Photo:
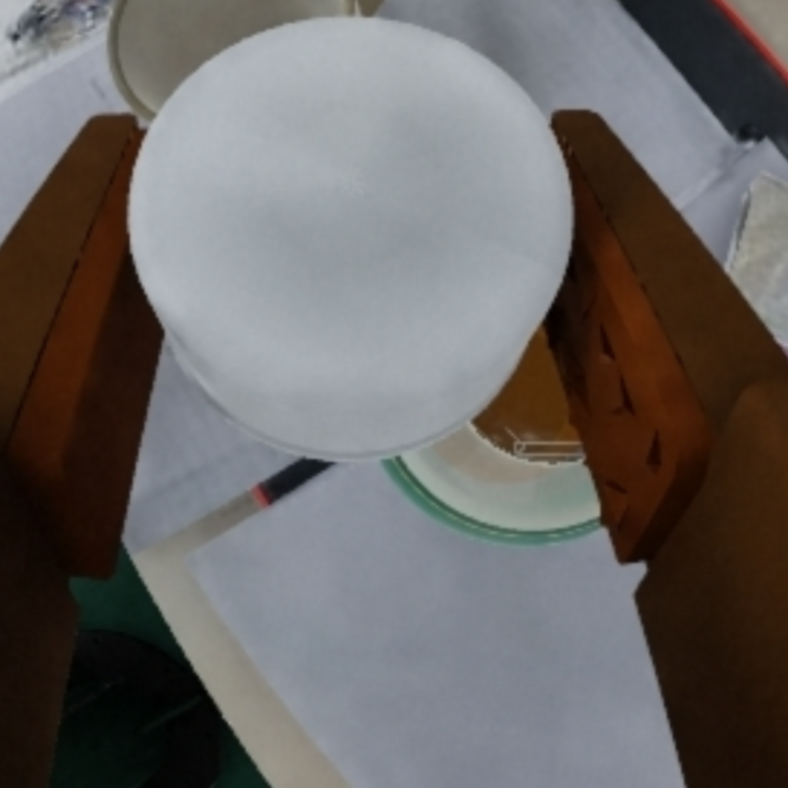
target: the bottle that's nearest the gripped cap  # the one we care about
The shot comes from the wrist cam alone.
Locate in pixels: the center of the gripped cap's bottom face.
(348, 277)

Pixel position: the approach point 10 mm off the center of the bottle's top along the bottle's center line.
(572, 348)

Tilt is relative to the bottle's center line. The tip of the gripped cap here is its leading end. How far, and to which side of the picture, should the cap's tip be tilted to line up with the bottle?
10° to the right

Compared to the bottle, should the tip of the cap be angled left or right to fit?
Right.

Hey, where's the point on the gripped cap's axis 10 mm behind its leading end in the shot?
(350, 222)

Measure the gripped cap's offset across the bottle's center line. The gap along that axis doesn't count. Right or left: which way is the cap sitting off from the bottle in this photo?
left

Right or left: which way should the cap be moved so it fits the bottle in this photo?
right

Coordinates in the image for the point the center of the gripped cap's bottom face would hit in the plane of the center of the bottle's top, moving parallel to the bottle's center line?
(388, 319)

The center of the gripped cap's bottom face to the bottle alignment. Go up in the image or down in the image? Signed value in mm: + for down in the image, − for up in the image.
5.3

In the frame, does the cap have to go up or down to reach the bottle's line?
It has to go down in the frame.

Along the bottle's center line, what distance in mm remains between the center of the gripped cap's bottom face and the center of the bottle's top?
Unclear from nearly end-on: probably 21 to 32 mm. A look from the side would help.

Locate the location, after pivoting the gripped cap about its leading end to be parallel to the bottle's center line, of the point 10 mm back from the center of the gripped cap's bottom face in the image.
(324, 251)

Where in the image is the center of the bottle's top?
(562, 355)

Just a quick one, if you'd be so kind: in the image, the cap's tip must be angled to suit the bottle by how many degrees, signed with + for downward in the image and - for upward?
-12°

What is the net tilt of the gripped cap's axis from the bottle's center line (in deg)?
16
